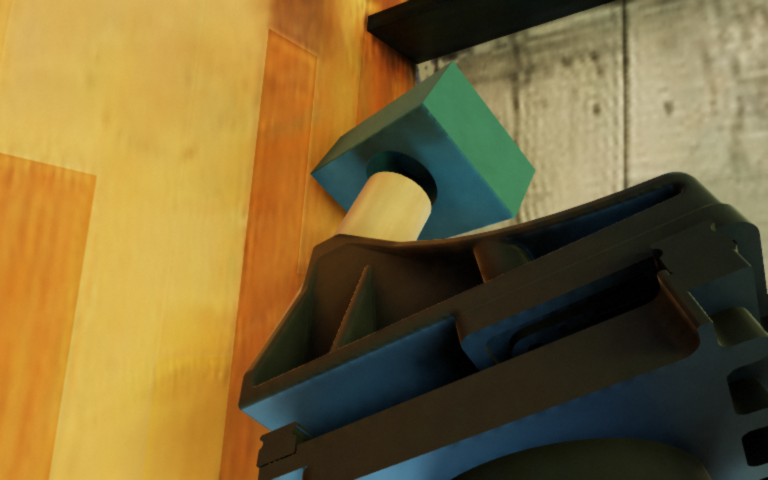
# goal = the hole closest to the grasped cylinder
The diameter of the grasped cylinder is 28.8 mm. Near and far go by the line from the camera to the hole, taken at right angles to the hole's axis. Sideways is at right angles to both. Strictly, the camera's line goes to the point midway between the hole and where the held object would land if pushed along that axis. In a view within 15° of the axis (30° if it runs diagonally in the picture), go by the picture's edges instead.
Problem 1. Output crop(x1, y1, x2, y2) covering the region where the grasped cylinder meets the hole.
crop(380, 60, 560, 240)
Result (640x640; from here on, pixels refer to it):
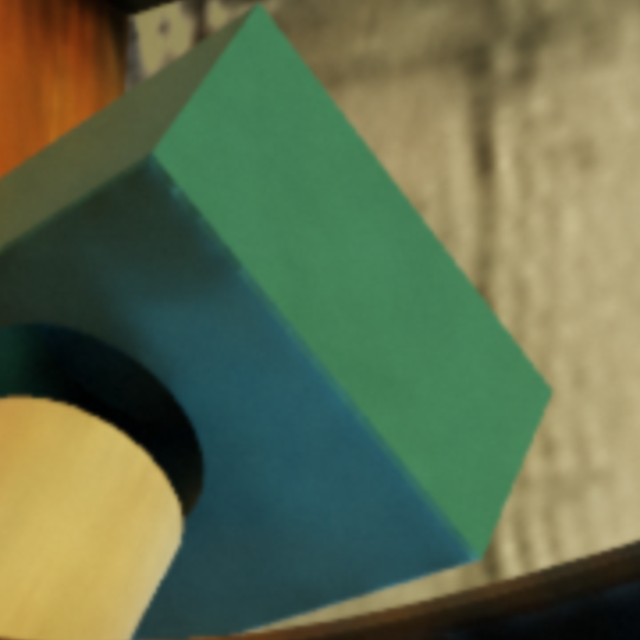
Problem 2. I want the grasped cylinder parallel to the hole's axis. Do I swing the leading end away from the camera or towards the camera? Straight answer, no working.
Away
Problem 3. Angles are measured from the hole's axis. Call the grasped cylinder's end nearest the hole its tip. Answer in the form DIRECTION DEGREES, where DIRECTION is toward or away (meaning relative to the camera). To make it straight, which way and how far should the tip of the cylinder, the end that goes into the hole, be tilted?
away 4
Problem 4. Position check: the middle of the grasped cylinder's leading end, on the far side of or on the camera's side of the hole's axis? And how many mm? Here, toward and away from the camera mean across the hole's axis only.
Camera's side, 3.7 mm
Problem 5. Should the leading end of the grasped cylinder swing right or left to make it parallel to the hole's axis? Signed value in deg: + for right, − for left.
+2
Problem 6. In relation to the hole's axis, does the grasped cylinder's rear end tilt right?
Yes
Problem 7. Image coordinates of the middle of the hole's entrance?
(74, 436)
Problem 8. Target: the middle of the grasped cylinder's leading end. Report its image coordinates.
(68, 485)
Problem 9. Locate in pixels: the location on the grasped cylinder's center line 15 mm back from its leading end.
(13, 581)
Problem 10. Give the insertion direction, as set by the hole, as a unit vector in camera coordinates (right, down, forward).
[0.44, -0.70, 0.56]
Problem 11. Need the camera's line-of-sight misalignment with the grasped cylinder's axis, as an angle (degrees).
55°
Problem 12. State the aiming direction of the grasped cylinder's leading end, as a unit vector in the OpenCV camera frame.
[0.42, -0.76, 0.50]
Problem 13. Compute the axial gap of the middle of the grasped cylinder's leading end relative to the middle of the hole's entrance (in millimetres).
9.9 mm
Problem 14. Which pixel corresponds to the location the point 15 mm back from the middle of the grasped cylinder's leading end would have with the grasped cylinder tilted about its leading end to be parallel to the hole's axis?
(12, 573)
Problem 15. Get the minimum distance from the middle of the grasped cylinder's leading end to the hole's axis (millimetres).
4.5 mm
